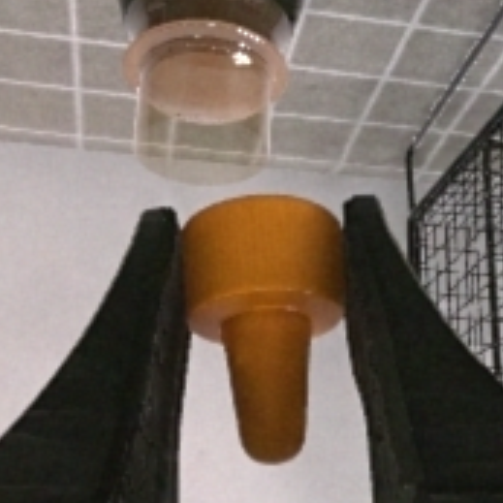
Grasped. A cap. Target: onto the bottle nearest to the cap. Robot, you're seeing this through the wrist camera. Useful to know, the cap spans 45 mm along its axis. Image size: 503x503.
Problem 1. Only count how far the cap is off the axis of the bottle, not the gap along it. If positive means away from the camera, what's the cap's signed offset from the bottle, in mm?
+11 mm
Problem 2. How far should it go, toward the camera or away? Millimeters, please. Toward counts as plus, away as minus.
+11 mm
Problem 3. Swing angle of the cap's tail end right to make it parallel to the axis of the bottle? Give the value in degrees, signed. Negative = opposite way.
-4
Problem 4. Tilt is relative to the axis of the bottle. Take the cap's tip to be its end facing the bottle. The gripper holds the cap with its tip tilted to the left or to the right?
The tip is tilted to the left.
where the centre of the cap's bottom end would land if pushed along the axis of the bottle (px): [263, 123]
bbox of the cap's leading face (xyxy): [178, 192, 341, 269]
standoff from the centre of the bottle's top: 25 mm
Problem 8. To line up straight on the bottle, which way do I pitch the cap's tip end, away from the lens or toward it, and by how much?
Toward the lens, 4°
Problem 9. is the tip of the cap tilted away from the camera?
yes
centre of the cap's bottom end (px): [260, 234]
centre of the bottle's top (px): [205, 88]
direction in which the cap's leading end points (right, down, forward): [-0.06, -0.91, 0.41]
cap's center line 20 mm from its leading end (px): [266, 330]
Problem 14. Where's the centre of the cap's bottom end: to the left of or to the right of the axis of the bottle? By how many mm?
12 mm right
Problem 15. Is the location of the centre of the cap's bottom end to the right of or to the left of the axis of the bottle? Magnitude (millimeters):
12 mm right
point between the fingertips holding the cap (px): [262, 244]
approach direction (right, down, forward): [0.02, -0.94, 0.35]
